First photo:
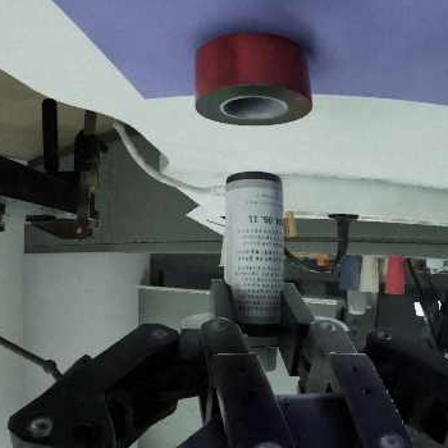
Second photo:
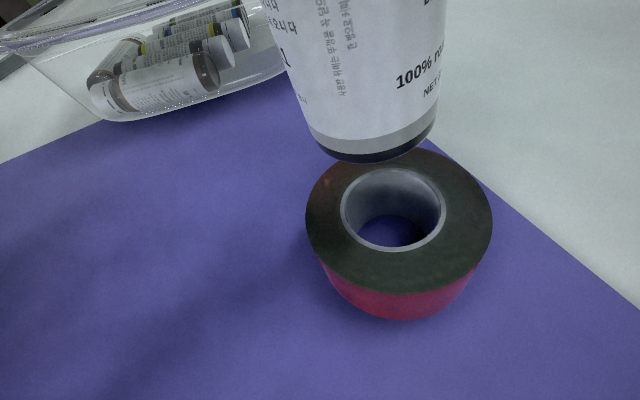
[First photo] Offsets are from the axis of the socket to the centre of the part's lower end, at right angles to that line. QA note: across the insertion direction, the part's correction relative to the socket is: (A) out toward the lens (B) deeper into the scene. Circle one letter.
B
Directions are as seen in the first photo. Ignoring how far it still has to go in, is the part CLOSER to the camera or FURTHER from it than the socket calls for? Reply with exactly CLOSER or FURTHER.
CLOSER
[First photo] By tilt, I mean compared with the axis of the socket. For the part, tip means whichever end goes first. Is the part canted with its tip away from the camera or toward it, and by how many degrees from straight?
Tip away from the camera, 5°
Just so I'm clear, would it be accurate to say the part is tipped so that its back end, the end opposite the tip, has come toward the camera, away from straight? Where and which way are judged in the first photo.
Yes
